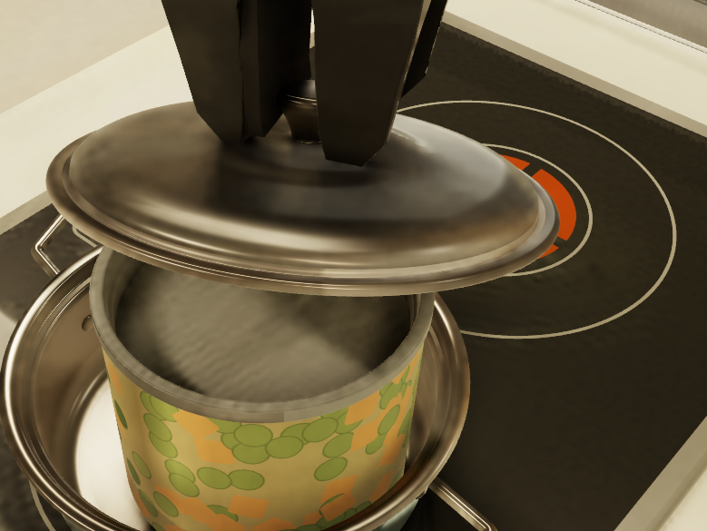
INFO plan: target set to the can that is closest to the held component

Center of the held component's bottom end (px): (305, 187)
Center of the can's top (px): (262, 278)
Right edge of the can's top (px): (435, 279)
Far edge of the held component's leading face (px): (296, 118)
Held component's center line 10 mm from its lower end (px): (309, 133)
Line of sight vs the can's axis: 46 deg
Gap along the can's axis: 20.3 mm
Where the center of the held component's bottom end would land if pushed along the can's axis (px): (303, 269)
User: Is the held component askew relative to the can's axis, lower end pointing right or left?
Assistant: Left
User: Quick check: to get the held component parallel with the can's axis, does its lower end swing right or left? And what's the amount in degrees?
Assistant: Right, 4 deg
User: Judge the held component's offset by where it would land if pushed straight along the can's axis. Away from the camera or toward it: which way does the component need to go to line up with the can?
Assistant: toward
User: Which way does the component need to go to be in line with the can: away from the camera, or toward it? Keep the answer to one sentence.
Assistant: It needs to go toward the camera.
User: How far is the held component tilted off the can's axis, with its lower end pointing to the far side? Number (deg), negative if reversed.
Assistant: -19
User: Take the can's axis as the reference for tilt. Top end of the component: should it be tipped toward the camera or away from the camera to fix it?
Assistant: toward
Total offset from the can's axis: 8.2 mm
